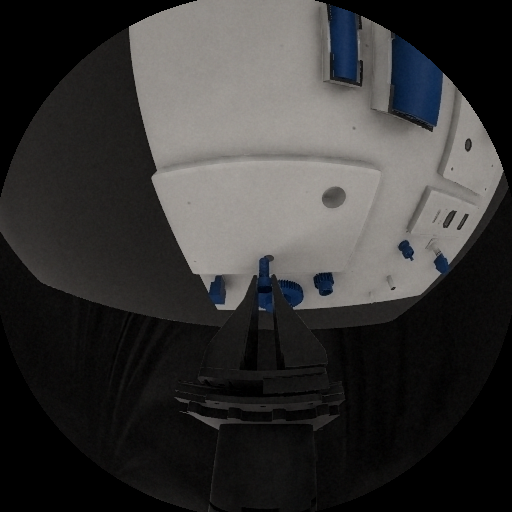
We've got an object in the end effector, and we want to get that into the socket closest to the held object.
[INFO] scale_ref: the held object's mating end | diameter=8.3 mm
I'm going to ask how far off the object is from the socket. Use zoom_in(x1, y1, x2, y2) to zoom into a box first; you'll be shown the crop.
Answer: zoom_in(220, 220, 320, 320)
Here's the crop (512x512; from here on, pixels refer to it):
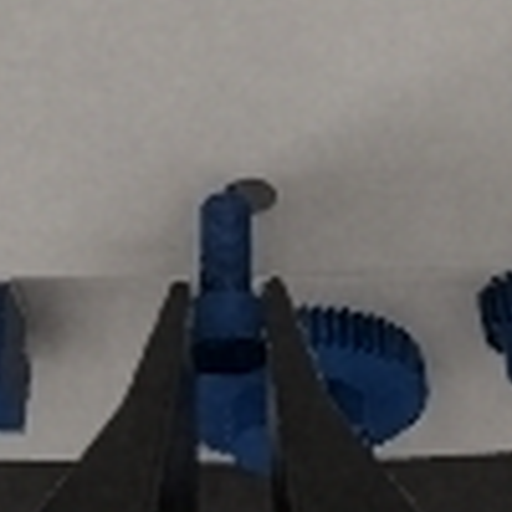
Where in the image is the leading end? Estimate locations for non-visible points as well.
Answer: [226, 206]
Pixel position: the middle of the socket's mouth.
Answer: [249, 197]
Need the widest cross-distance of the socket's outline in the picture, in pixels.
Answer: 55 px
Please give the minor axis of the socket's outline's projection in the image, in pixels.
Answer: 35 px
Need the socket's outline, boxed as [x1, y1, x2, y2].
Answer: [221, 179, 276, 214]
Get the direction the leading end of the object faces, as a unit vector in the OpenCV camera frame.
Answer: [0.02, -0.77, 0.64]
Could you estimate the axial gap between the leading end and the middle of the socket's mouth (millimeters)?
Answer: 1 mm
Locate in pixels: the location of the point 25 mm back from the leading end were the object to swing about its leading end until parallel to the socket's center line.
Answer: [226, 334]
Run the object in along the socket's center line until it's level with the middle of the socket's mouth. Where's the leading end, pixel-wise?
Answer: [226, 203]
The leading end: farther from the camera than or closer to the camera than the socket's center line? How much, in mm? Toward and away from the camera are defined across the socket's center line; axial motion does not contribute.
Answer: farther, 2 mm
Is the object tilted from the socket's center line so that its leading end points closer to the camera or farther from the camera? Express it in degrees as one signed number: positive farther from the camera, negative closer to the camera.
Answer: -2.0
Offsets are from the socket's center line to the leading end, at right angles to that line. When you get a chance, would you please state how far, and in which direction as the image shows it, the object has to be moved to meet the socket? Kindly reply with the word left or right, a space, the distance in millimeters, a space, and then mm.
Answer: right 4 mm
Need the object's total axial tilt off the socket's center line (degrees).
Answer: 2.0 deg
